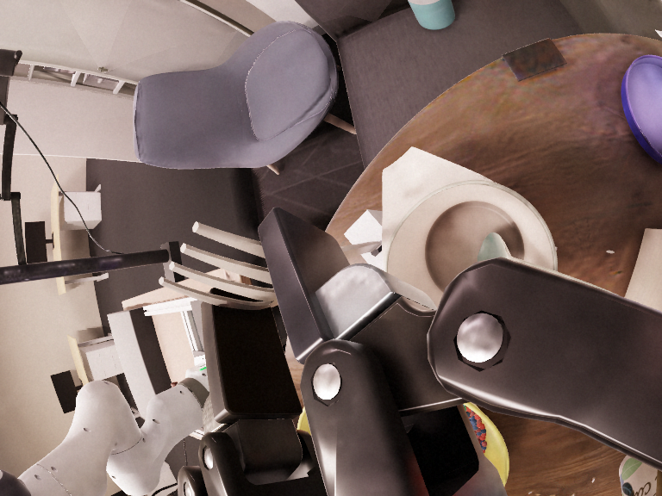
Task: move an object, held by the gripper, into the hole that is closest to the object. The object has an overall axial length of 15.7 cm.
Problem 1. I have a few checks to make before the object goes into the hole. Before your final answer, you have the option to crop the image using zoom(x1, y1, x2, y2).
zoom(320, 210, 420, 310)
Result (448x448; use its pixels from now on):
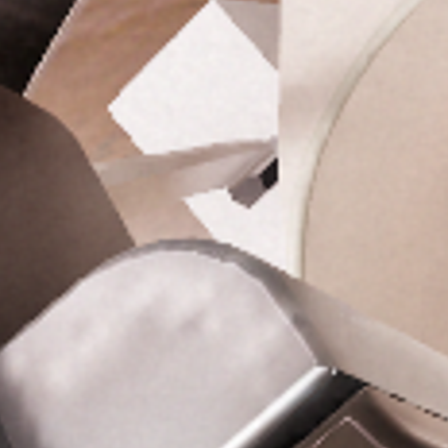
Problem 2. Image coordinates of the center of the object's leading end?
(249, 163)
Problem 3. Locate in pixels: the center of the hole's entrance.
(260, 173)
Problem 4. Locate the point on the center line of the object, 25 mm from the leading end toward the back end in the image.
(208, 175)
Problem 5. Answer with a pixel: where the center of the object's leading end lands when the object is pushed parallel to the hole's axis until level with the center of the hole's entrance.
(256, 162)
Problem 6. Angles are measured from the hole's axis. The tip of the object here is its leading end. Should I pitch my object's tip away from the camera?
No.
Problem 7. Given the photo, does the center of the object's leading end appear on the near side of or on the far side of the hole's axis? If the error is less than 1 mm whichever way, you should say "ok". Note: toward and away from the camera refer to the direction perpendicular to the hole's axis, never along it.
ok
